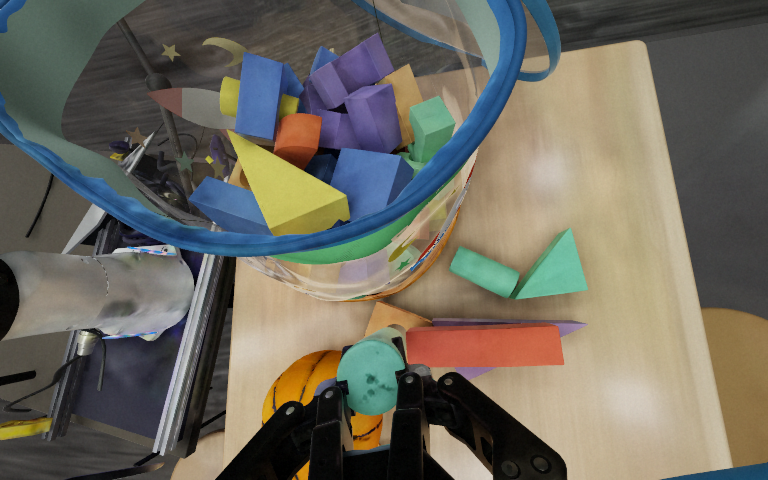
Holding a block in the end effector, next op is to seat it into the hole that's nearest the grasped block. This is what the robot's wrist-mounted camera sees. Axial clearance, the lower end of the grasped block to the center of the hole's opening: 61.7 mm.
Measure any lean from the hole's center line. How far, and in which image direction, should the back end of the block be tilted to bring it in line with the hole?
7° to the left

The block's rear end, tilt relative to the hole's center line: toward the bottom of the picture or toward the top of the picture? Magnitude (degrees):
5° up

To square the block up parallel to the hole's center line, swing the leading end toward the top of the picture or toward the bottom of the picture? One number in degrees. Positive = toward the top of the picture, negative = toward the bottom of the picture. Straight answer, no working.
5

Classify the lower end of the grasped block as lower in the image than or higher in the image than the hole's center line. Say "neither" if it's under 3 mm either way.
Higher

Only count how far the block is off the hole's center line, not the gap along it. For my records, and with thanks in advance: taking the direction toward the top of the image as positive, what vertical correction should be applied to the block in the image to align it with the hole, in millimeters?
-4 mm

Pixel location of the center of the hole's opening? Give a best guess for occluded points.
(394, 340)

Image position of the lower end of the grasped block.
(388, 345)

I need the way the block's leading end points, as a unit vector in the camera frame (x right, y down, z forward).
[0.08, 0.25, 0.96]

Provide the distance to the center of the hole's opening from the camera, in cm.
38.5 cm

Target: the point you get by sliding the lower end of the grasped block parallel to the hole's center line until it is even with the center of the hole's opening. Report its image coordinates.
(397, 336)

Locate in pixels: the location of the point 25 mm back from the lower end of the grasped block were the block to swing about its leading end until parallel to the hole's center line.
(383, 350)
